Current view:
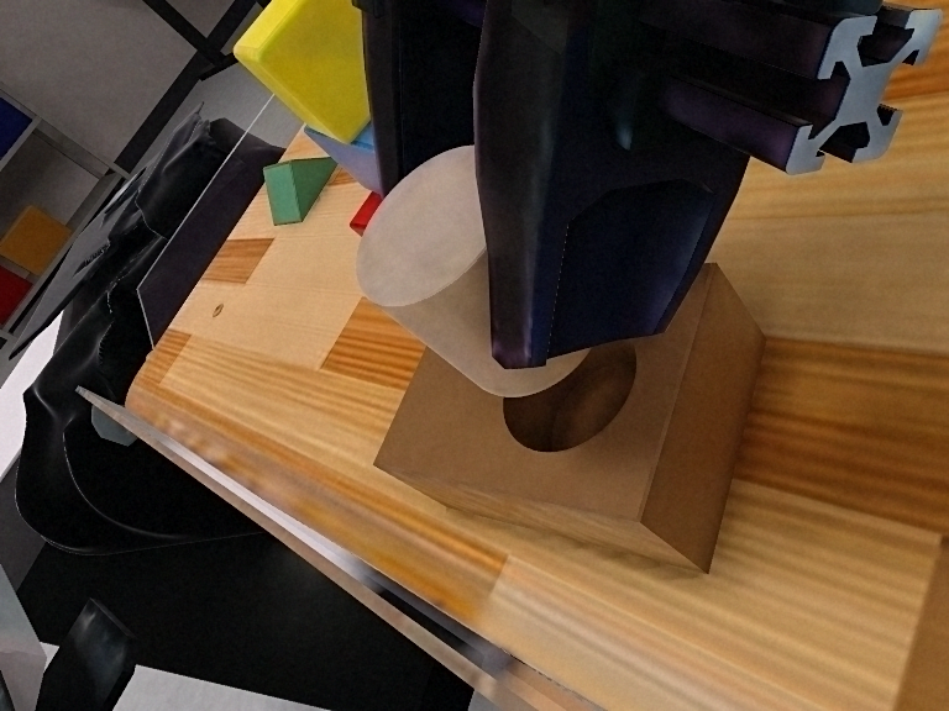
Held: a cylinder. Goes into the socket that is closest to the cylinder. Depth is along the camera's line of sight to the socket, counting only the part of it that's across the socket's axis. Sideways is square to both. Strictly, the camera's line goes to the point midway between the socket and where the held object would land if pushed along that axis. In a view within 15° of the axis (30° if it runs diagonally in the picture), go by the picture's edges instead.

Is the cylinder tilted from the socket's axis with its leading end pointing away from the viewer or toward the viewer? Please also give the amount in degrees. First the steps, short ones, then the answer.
Leading end at [532, 324]
20 mm back along its center line: [466, 260]
If it were straight, that would be at [460, 256]
The difference has a component of 6.5 px toward the viewer
At about 3.44 px/mm, that's 6.5 / 3.44 = 1.9 mm
Its back end leans asin(1.9 / 20) = 5° that way, so its leading end points away from the viewer
So: Away, 5°
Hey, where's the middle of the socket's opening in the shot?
[565, 381]
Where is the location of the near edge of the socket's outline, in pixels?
[609, 423]
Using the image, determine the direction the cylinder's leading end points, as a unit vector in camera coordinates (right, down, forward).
[0.56, 0.46, 0.69]
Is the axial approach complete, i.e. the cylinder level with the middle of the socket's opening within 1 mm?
No
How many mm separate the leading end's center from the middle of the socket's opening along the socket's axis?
15.0 mm
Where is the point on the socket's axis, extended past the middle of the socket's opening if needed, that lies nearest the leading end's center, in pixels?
[520, 340]
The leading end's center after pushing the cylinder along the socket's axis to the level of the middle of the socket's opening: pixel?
[576, 367]
